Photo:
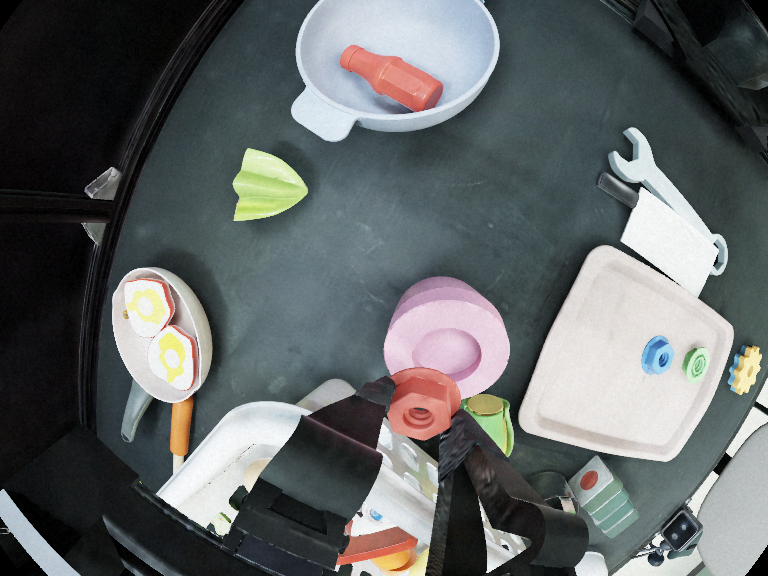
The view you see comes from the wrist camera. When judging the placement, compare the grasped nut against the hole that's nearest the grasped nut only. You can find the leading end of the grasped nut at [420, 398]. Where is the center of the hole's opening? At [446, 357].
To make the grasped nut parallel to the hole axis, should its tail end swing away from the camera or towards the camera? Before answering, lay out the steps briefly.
If it were straight, the grasped nut would be seen about 45° from end-on
It's seen about 41° from end-on
Its tail end leans 45 - 41 = 4° towards the camera, so its leading end points away from the camera
Answer: away
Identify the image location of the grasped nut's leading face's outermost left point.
[380, 396]
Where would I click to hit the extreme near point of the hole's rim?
[448, 327]
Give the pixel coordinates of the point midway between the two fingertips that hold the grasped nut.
[418, 402]
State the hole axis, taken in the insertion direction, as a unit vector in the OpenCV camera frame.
[0.16, -0.43, 0.89]
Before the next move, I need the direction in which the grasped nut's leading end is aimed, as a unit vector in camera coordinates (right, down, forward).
[0.16, -0.37, 0.92]
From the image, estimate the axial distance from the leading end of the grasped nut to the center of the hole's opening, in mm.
30.5 mm
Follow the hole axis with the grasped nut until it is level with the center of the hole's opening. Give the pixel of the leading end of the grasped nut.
[424, 355]
